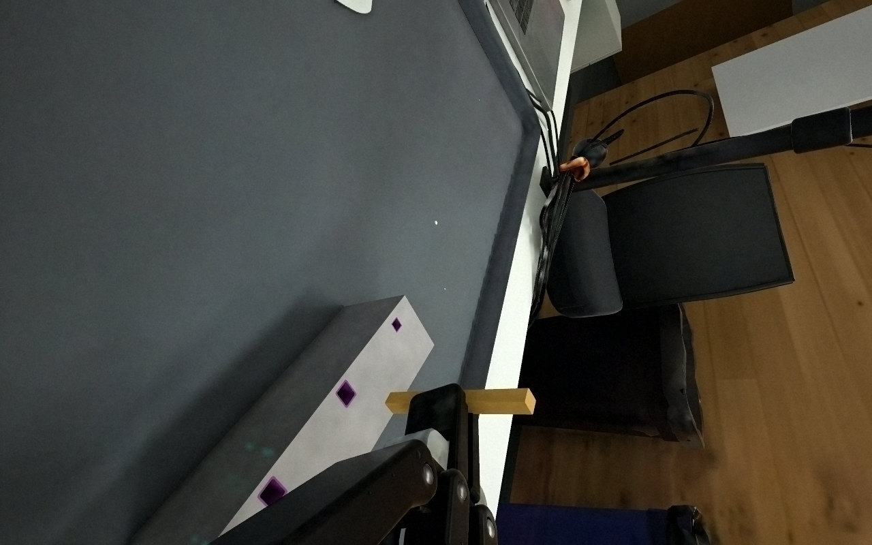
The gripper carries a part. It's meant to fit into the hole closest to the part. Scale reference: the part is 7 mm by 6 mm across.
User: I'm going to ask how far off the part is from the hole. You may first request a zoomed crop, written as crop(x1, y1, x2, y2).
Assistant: crop(320, 350, 440, 470)
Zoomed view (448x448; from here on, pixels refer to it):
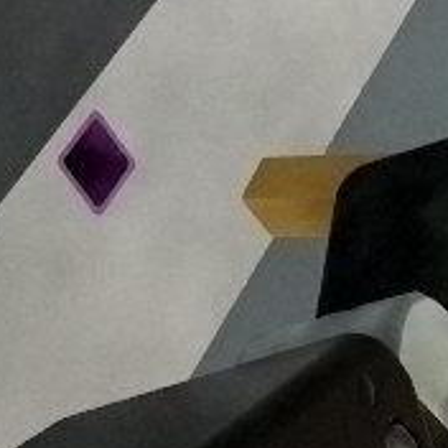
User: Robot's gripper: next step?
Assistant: Roll the part 5° clockwise, as seen from its tail end. Move the part 4.1 mm up in the image and 1.6 mm away from the camera. Then guide it straight in.
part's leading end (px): (268, 196)
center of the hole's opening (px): (97, 162)
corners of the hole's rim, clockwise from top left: (96, 116), (130, 164), (98, 209), (62, 161)
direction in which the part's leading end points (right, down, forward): [-0.80, 0.18, 0.57]
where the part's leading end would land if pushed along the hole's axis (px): (86, 197)
